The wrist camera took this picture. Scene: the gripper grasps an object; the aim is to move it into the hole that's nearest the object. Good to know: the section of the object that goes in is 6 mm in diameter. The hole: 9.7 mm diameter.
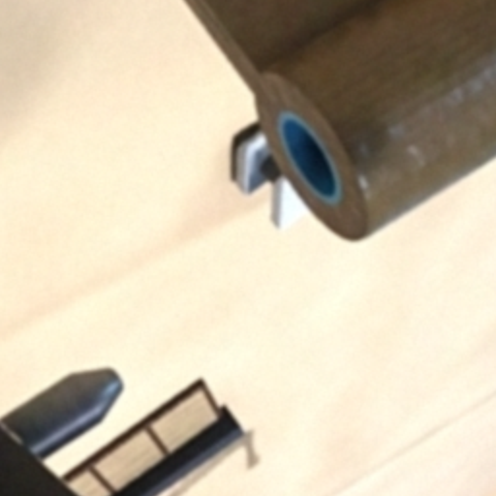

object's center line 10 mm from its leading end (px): (35, 430)
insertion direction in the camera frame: [0.84, -0.51, 0.18]
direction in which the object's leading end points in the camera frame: [0.83, -0.52, 0.21]
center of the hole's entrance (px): (309, 158)

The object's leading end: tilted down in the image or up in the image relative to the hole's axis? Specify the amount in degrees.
up, 1°

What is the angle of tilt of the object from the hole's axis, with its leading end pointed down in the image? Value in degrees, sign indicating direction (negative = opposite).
-1
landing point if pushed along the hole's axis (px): (369, 221)

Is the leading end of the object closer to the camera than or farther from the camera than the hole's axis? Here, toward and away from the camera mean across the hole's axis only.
closer

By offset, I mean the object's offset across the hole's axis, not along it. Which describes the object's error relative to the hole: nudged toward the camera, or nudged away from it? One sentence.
It's nudged toward the camera.

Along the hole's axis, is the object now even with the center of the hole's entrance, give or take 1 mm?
no

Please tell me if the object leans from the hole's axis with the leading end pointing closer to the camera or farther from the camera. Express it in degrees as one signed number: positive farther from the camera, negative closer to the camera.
+1
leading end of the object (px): (118, 377)
